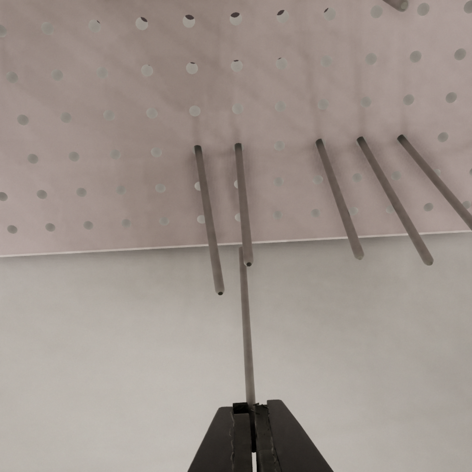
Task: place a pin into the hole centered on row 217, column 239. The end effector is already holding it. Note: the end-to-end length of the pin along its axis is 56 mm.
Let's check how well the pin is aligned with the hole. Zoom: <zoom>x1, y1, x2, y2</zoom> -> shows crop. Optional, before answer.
<zoom>160, 180, 320, 340</zoom>
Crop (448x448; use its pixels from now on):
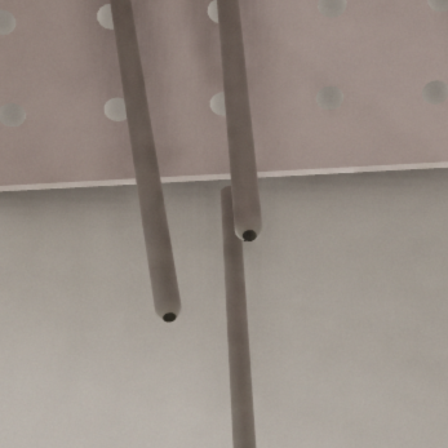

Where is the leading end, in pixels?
(229, 189)

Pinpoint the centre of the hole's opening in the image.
(223, 103)

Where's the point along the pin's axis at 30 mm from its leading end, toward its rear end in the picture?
(244, 438)

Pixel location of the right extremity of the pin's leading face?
(238, 188)

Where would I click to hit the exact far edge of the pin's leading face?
(230, 196)

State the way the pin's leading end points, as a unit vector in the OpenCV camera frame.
[-0.03, -0.59, 0.81]

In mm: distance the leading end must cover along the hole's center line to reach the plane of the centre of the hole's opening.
8.7 mm

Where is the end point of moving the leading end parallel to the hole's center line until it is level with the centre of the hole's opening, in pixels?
(225, 137)

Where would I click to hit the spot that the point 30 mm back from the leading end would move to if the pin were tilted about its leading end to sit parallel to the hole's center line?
(247, 422)

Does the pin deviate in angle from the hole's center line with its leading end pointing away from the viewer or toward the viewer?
Toward

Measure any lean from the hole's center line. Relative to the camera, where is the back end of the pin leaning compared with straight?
Away from the camera

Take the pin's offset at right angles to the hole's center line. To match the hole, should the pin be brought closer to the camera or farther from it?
Closer

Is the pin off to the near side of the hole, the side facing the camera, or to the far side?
far

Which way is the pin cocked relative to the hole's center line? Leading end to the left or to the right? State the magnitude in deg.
Right, 1 degree
